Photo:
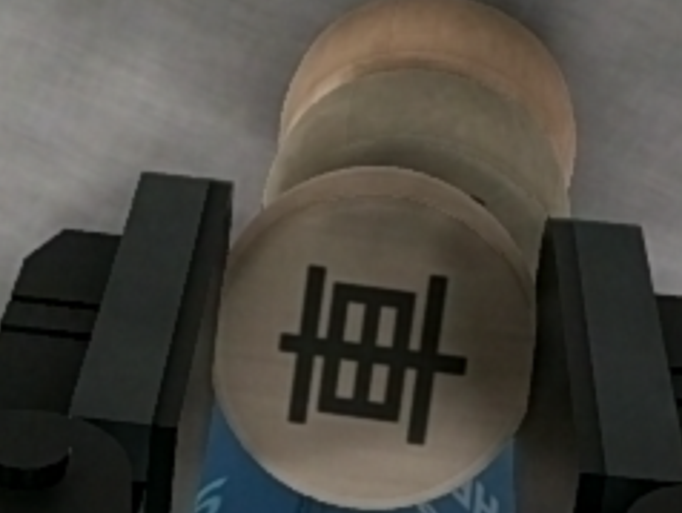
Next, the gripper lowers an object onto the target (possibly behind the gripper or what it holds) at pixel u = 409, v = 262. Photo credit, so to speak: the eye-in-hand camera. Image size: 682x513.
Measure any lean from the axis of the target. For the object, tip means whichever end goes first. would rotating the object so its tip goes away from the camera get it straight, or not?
no
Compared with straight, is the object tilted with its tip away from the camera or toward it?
It's tilted with its tip away from the camera.
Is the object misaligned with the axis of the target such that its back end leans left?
No
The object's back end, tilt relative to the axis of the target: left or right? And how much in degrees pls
2 degrees right
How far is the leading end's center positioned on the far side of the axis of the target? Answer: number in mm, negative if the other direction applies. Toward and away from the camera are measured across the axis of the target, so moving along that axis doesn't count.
-0.3
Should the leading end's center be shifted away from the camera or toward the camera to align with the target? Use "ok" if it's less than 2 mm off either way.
ok
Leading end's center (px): [374, 317]
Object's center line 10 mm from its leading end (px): [373, 351]
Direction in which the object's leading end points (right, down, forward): [0.02, -0.12, 0.99]
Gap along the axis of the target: 7.7 mm
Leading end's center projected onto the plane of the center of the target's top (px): [384, 255]
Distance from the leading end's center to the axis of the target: 2.1 mm
